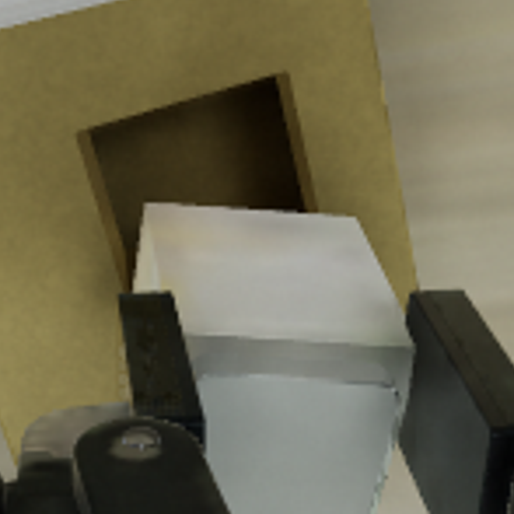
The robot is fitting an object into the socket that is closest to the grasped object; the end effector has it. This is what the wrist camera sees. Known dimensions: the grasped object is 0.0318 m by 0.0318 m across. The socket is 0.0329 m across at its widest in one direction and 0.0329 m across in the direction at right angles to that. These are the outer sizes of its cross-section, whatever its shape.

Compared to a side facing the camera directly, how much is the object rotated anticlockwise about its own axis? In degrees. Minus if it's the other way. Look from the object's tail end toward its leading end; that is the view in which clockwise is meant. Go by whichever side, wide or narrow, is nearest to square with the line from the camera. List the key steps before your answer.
Across its leading end, its midline runs from (132, 295) to (334, 309)
Square to the camera, that would run from (135, 330) to (335, 274)
So it's rolled about 23° clockwise
Answer: -23

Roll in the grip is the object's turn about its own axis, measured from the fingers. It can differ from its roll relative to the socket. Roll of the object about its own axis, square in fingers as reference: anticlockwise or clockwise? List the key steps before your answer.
Across its leading end, its midline runs from (132, 295) to (334, 309)
Square in the fingers, that would run from (131, 305) to (336, 299)
So it's rolled about 6° clockwise
Answer: clockwise

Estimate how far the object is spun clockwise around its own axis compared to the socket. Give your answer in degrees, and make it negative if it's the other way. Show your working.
Across its leading end, its midline runs from (132, 295) to (334, 309)
Matched to the socket, that would run from (134, 329) to (335, 275)
So it's rolled about 22° clockwise
Answer: +22

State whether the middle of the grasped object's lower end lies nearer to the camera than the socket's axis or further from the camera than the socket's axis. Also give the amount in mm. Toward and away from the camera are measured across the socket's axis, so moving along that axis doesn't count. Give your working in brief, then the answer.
Leading end at (234, 302), socket at (205, 200)
Gap along the axis ≈ 8.8 mm
Pushed straight in, it lands at (227, 277)
Its miss has a component of 80.4 px further from the camera
Scale that way ≈ 5.74 px/mm
Offset = 80.4 / 5.74 = 14.0 mm
Answer: further, 14.0 mm

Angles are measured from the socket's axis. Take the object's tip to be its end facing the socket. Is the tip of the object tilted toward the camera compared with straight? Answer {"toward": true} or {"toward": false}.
{"toward": true}
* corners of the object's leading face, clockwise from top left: (144, 201), (356, 216), (315, 394), (120, 382)
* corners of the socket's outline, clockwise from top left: (74, 132), (288, 70), (329, 264), (131, 316)
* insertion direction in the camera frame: [0.00, -0.51, 0.86]
